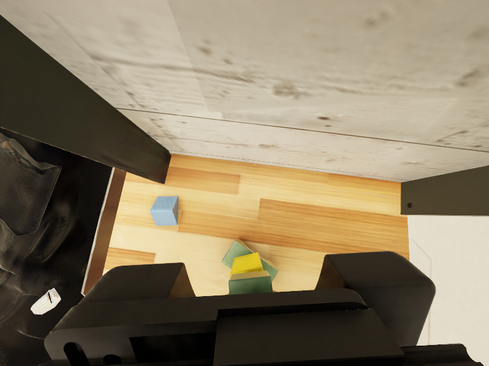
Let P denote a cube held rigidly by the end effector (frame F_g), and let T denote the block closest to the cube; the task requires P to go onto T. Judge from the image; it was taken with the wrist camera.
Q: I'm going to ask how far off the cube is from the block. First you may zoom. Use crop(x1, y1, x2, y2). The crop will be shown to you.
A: crop(200, 250, 300, 350)
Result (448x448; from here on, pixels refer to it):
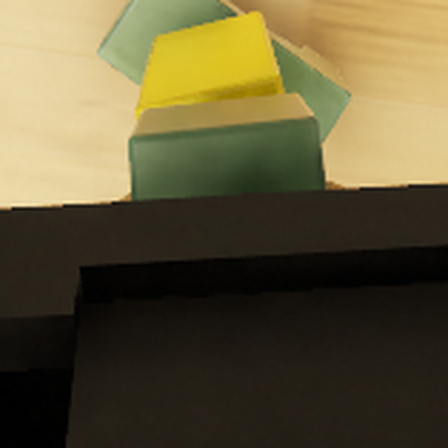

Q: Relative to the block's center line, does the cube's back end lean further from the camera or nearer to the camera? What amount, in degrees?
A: 9 degrees nearer

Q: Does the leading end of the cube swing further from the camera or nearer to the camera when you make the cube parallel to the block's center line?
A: Nearer

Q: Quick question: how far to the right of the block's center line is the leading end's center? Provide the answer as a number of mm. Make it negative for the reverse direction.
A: 0.7

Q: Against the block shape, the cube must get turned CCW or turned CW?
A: CCW

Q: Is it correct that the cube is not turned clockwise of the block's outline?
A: No
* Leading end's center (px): (228, 187)
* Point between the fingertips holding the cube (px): (225, 210)
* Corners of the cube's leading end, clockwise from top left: (140, 107), (299, 91), (321, 272), (153, 290)
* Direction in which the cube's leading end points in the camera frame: [0.01, 0.30, 0.95]
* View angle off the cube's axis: 12 degrees
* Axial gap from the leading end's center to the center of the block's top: 7.7 mm
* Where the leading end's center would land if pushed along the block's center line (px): (227, 171)
